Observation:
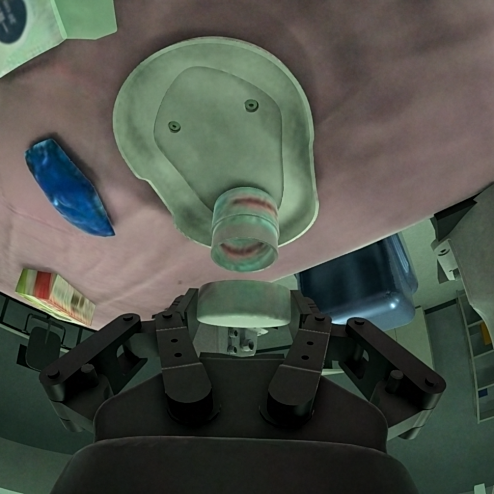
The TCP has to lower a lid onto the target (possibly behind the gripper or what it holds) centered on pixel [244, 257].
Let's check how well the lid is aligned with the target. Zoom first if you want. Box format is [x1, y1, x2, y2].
[210, 230, 340, 360]
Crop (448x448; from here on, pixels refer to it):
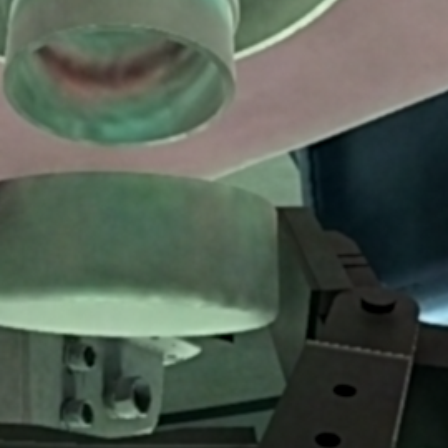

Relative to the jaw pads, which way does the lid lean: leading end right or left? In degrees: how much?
Right, 0.7°

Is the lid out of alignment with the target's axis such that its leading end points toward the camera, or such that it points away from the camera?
Toward

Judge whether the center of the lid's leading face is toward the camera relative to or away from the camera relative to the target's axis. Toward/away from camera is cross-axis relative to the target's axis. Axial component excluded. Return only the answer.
Toward

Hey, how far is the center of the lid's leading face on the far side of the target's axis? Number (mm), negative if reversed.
-2

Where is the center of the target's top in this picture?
(118, 94)

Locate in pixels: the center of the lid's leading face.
(119, 214)

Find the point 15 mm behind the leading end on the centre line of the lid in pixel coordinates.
(116, 298)

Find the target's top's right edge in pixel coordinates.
(236, 97)

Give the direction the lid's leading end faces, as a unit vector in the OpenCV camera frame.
[0.03, -0.91, 0.41]

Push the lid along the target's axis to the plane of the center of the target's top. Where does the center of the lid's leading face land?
(122, 89)
